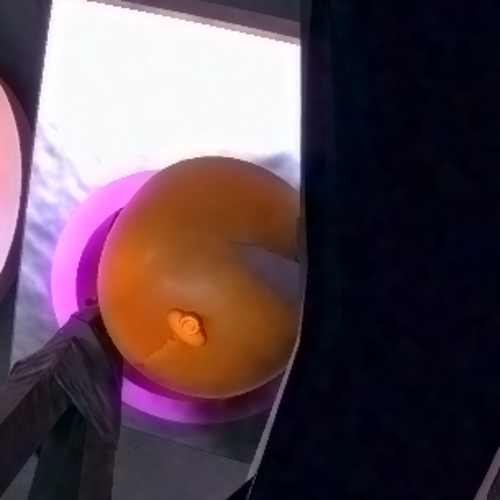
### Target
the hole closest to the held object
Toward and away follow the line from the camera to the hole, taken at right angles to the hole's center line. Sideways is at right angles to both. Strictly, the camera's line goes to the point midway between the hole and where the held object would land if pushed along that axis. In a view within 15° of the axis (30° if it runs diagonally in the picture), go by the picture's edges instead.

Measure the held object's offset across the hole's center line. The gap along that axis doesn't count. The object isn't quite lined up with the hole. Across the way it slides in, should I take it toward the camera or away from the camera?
away
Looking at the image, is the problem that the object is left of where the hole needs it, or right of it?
It's right of it.
